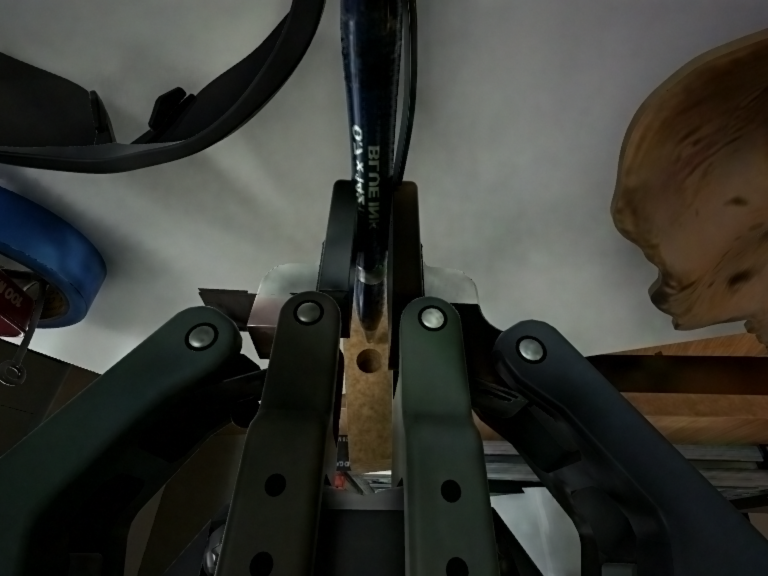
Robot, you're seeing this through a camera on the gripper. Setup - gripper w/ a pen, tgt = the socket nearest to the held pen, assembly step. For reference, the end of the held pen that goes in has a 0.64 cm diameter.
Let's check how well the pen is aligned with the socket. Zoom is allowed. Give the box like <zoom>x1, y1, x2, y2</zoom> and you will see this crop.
<zoom>310, 300, 410, 400</zoom>
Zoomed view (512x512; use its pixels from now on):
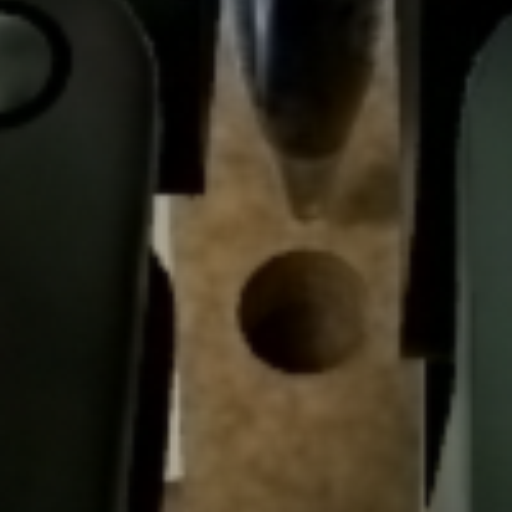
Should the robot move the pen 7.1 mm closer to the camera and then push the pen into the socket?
Yes. It's already straight, so go ahead.
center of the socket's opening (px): (305, 310)
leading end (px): (306, 210)
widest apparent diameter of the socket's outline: 136 px
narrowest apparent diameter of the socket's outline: 125 px
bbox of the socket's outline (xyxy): [237, 248, 372, 375]
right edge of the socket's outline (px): (372, 307)
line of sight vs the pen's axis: 26°
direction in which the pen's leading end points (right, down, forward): [-0.03, 0.56, 0.82]
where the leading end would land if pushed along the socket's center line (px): (307, 236)
